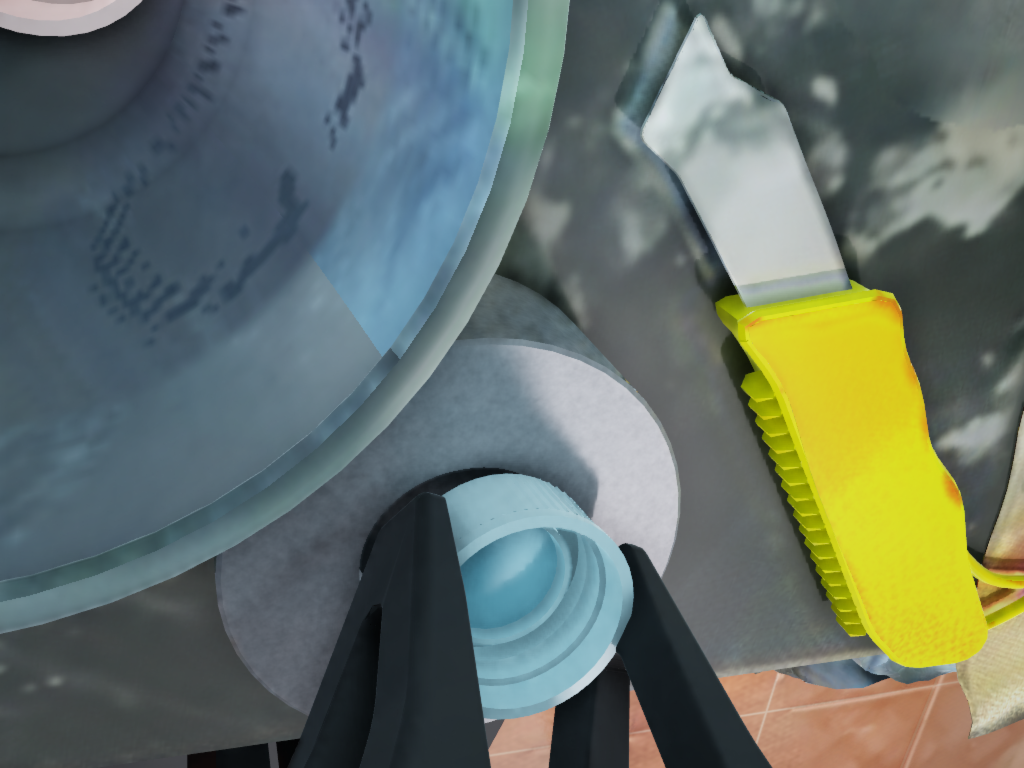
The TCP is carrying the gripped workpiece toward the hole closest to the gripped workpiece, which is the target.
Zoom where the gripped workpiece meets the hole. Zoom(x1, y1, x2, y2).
zoom(320, 310, 710, 700)
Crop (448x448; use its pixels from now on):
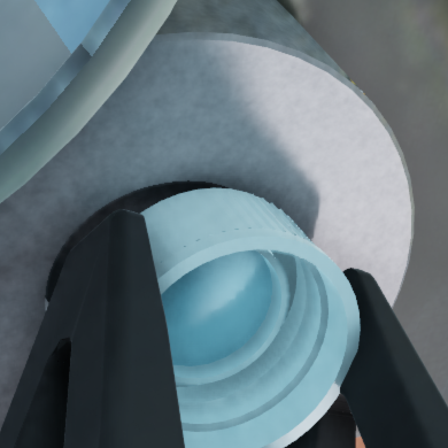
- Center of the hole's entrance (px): (167, 285)
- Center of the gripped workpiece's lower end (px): (196, 290)
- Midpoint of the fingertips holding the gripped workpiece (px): (224, 258)
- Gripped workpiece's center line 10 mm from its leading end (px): (222, 330)
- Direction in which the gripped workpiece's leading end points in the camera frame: [-0.34, -0.32, 0.88]
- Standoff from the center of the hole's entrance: 3.2 mm
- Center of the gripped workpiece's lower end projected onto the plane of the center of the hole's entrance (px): (189, 275)

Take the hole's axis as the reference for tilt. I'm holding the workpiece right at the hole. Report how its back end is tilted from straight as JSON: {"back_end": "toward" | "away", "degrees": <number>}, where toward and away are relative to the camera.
{"back_end": "toward", "degrees": 5.8}

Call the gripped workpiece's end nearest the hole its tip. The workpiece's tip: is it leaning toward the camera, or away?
away

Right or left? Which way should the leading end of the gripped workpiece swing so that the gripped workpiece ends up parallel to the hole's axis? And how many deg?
4.4° right
